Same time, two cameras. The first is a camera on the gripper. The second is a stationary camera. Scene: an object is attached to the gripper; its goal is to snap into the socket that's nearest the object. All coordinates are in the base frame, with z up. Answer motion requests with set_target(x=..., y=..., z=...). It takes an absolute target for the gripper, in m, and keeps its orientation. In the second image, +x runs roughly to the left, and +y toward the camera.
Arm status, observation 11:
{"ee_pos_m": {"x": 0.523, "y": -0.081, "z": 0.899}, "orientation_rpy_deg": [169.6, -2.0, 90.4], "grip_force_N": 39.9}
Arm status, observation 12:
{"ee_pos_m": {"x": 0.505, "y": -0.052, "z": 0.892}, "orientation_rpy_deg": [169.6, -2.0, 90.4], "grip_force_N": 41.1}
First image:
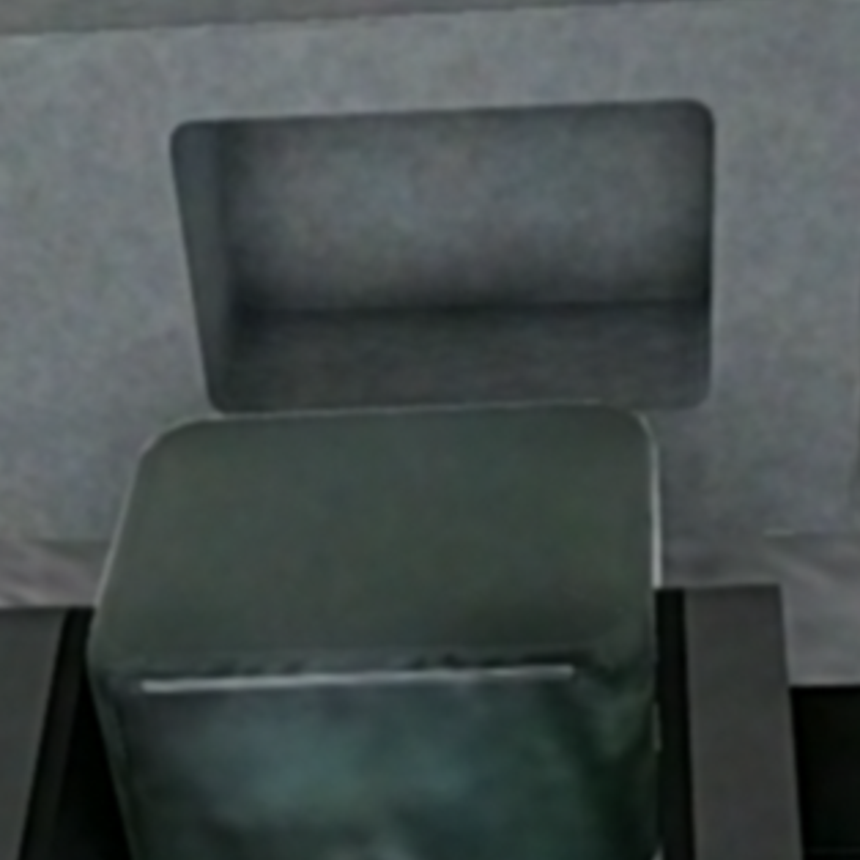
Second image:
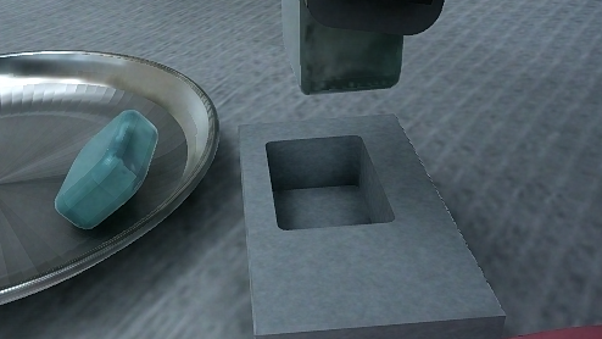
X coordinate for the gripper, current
0.505 m

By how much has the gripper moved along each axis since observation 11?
{"x": -0.018, "y": 0.029, "z": -0.007}
